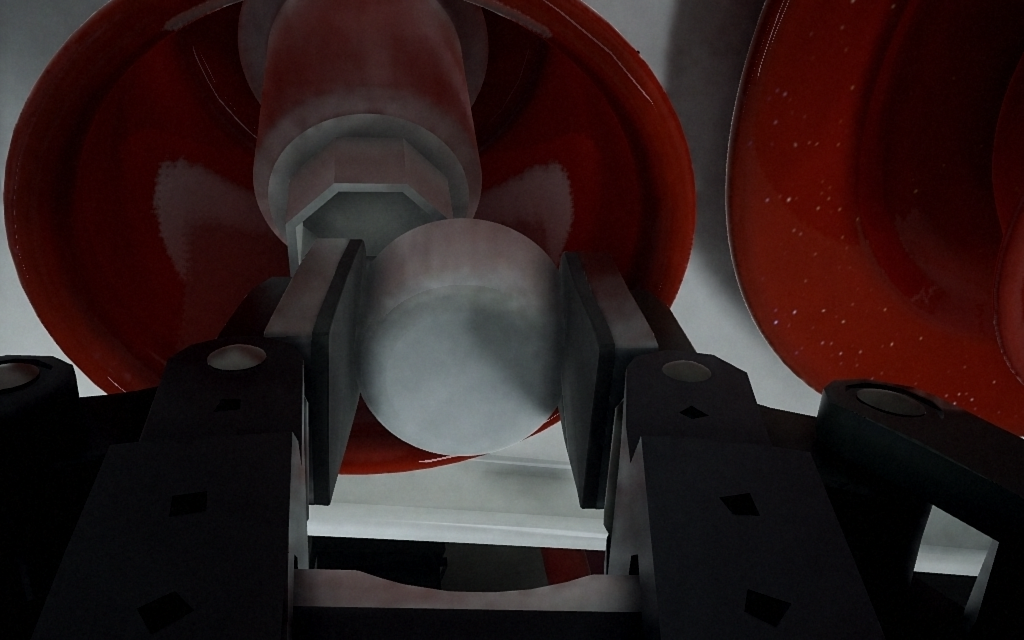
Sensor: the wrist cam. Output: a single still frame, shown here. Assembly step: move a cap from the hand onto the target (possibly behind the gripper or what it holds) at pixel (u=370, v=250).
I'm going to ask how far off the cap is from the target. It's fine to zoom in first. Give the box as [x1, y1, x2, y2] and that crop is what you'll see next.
[130, 0, 760, 630]
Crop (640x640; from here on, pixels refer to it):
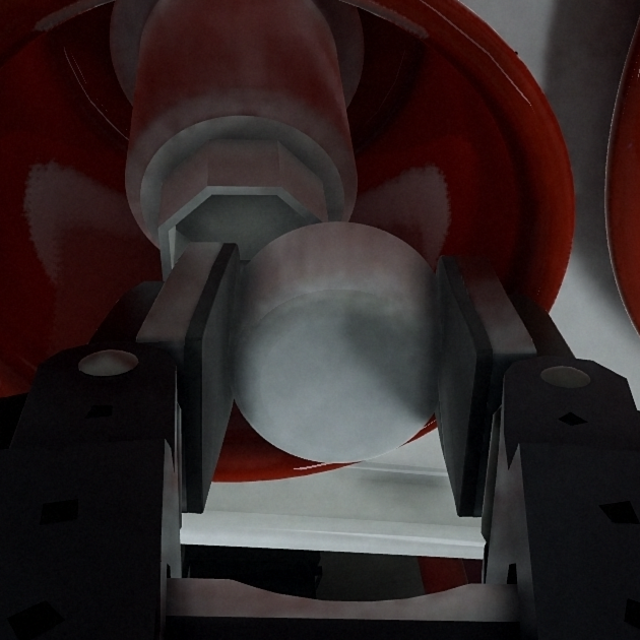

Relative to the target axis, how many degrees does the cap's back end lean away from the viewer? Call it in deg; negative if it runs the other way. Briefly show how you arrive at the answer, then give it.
If it were straight, the cap would be seen about 44° from end-on
It's seen about 28° from end-on
Its back end leans 44 - 28 = 16° toward the viewer, so its leading end points away from the viewer
Final answer: -16

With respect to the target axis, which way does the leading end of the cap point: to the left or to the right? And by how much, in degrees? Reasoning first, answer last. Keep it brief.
Leading end at [338, 323]
10 mm back along its center line: [338, 358]
If it were straight, that would be at [345, 373]
The difference has a component of 6.3 px to the left
At about 7.24 px/mm, that's 6.3 / 7.24 = 0.9 mm
Its back end leans asin(0.9 / 10) = 5° that way, so its leading end points to the right
Final answer: 5° right

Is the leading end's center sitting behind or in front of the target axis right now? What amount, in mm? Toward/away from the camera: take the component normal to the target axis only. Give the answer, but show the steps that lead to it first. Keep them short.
Leading end at [338, 323], target at [243, 254]
Gap along the axis ≈ 9.9 mm
Pushed straight on, it lands at [332, 280]
Its miss has a component of 32.0 px away from the viewer
Scale that way ≈ 5.06 px/mm
Offset = 32.0 / 5.06 = 6.3 mm
Final answer: 6.3 mm behind

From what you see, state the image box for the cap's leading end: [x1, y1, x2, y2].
[228, 222, 446, 414]

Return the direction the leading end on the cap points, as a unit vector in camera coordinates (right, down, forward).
[-0.05, -0.47, 0.88]
